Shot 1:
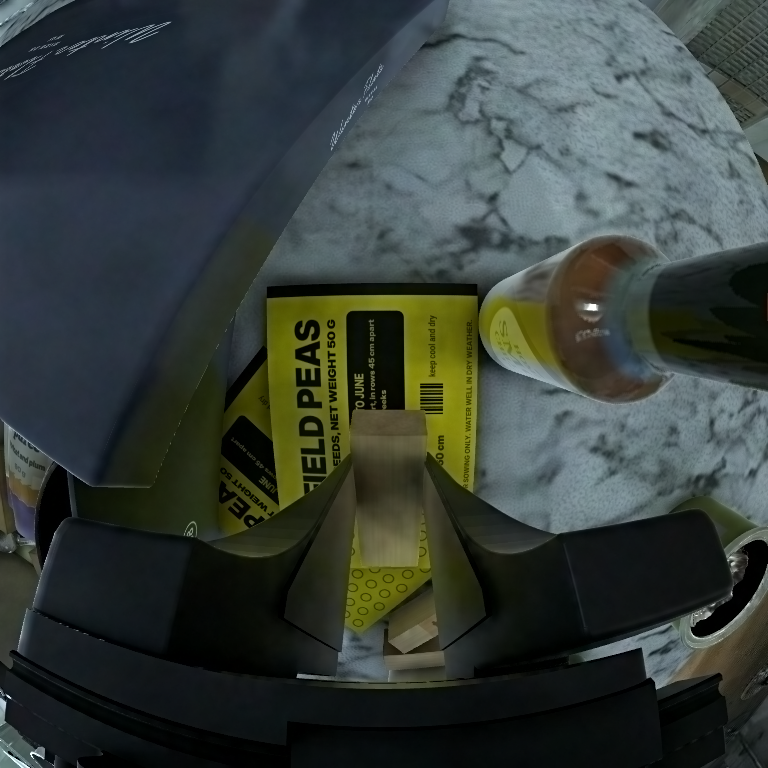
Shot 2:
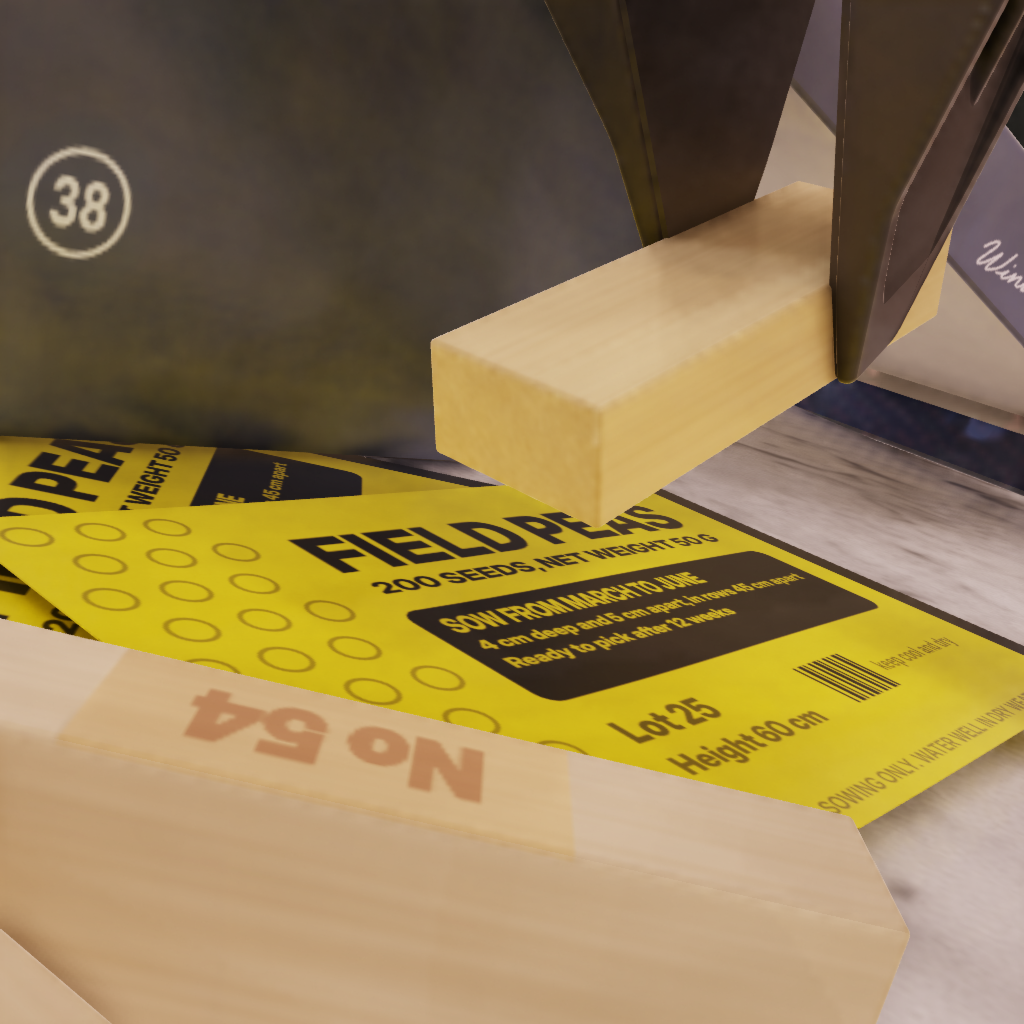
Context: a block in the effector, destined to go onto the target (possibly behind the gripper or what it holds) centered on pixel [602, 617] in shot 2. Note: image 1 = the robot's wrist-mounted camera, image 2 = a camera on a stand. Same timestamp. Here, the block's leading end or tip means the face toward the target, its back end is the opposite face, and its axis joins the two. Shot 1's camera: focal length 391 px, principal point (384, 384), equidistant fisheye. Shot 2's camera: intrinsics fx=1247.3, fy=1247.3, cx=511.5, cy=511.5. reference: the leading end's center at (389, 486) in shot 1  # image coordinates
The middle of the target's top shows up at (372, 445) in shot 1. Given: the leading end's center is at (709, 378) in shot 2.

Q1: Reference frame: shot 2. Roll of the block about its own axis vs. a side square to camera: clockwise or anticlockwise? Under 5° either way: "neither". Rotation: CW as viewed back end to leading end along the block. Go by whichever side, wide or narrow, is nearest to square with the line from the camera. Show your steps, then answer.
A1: Across its leading end, its midline runs from (634, 350) to (792, 408)
Square to the camera, that would run from (613, 372) to (808, 384)
So it's rolled about 34° clockwise
Answer: clockwise
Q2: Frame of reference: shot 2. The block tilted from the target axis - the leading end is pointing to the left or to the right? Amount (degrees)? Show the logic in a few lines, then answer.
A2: Leading end at (709, 378)
10 mm back along its center line: (715, 307)
If it were straight, that would be at (732, 303)
The difference has a component of 15.1 px to the left
At about 7.9 px/mm, that's 15.1 / 7.9 = 1.9 mm
Its back end leans asin(1.9 / 10) = 11° that way, so its leading end points to the right
Answer: right, 11°
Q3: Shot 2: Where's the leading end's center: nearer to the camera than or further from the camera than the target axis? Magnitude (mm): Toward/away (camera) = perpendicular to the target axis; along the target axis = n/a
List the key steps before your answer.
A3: Shot 2: leading end at (709, 378), target at (602, 617)
Shot 1: leading end at (389, 486), target at (372, 445)
Let g be the gap along the axis, d the offset away from shot 2's camera, and s the offset to the right in shot 2
s ≈ 4.9 mm
In shot 2 it looks 33.9 mm out along the axis: 0.95 g + 0.32 d = 33.9
In shot 1 it looks 14.9 mm out along the axis: 0.29 g - 0.69 d - 0.66 s = 14.9
Solving: g = 39.0 mm, d = -9.9 mm
Answer: nearer, 9.9 mm
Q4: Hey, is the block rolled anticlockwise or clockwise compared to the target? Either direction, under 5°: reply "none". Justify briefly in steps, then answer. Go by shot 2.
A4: Across its leading end, its midline runs from (634, 350) to (792, 408)
Matched to the target, that would run from (633, 350) to (793, 408)
So it's rolled about 1° clockwise
Answer: none
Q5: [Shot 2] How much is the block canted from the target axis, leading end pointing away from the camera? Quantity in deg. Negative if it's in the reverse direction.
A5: 20
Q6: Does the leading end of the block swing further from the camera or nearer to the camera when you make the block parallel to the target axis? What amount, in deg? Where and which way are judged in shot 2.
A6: nearer, 20°
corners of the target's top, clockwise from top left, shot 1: (265, 298), (477, 292), (468, 567), (286, 565)
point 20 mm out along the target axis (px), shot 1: (369, 457)
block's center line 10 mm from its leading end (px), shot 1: (389, 504)
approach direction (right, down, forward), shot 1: [0.03, -0.13, 0.99]
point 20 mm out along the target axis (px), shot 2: (639, 489)
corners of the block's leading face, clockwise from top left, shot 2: (433, 452), (787, 272), (937, 316), (597, 532)
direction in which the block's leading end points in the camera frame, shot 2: [0.01, 0.84, 0.54]
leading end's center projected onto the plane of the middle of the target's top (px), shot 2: (629, 649)
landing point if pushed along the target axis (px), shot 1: (391, 456)
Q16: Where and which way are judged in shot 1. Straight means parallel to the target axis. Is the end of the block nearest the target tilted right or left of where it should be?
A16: left
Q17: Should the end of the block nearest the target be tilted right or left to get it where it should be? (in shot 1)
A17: right
